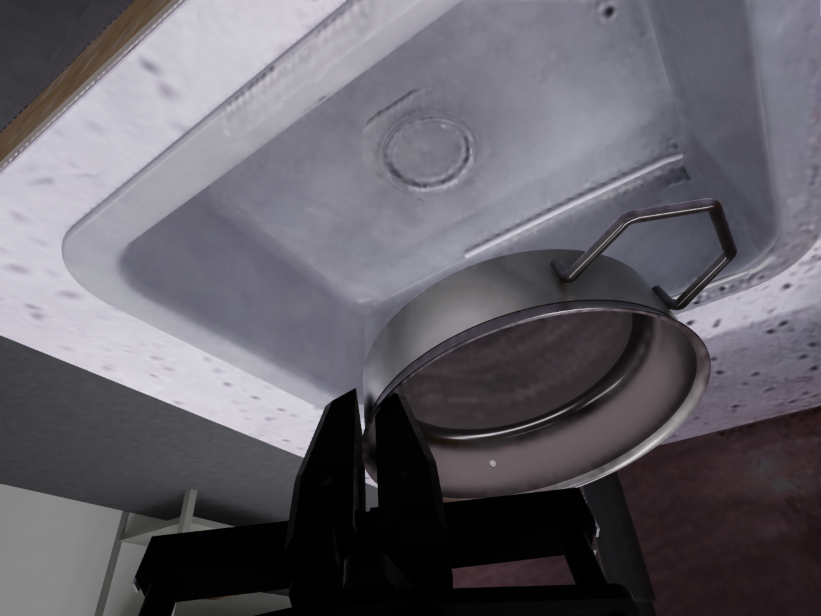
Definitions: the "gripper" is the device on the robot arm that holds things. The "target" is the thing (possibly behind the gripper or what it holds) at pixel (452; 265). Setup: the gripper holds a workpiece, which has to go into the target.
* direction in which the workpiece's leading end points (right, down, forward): [-0.15, -0.70, 0.70]
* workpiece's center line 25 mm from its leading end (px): (531, 423)
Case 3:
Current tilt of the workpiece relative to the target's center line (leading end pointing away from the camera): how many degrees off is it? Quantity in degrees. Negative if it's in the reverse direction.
7
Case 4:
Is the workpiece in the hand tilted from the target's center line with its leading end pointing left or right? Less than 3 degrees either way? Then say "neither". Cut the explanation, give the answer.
left
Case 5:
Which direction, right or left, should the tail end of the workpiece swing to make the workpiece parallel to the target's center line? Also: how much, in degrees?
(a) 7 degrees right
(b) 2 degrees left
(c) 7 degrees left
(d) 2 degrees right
c
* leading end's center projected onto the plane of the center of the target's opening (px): (487, 259)
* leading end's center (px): (507, 357)
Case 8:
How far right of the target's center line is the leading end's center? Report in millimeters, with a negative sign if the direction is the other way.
13.6
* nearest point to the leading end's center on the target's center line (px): (465, 364)
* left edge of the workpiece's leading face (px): (369, 393)
